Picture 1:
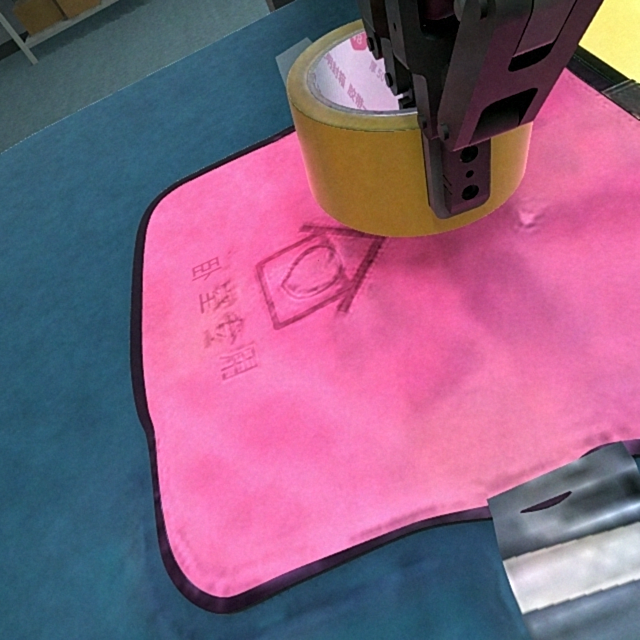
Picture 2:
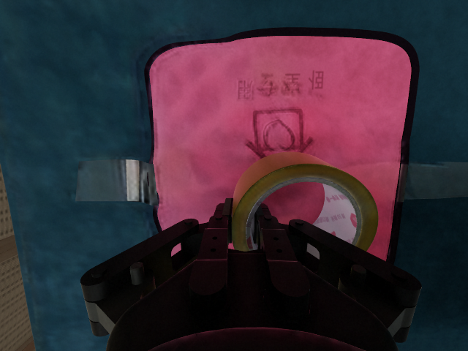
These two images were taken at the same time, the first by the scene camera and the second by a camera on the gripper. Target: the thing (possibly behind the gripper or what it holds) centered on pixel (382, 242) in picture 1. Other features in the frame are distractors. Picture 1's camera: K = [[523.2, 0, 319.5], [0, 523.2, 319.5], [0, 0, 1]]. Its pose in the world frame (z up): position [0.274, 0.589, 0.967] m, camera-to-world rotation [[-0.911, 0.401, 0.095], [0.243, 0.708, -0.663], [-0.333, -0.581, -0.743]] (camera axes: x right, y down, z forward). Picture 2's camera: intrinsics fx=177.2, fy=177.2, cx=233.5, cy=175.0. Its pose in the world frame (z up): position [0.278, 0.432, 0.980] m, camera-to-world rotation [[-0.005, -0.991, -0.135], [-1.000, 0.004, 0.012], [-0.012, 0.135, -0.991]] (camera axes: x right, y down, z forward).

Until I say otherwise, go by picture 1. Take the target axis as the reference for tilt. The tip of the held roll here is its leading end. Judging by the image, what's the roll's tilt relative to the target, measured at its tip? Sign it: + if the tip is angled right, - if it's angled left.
-9.3°
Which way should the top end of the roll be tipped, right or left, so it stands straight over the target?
It should be tipped left.
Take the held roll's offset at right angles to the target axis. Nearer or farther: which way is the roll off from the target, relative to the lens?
Farther
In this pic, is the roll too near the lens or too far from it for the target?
Too far
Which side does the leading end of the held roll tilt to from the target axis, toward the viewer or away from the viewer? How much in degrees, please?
Toward, 0.9°
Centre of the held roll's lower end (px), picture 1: (409, 164)
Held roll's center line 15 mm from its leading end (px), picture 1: (408, 135)
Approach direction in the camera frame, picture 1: [0.33, 0.58, 0.74]
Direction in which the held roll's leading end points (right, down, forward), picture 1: [0.18, 0.63, 0.76]
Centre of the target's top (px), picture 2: (276, 172)
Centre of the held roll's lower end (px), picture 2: (286, 201)
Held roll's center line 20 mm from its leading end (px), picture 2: (292, 211)
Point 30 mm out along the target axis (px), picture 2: (282, 175)
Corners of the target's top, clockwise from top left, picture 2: (144, 36), (417, 32), (386, 286), (161, 285)
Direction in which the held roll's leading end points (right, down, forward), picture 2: [0.02, -0.29, 0.96]
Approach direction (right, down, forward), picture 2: [0.01, -0.14, 0.99]
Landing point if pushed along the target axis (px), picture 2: (277, 192)
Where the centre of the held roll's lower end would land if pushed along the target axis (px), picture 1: (424, 220)
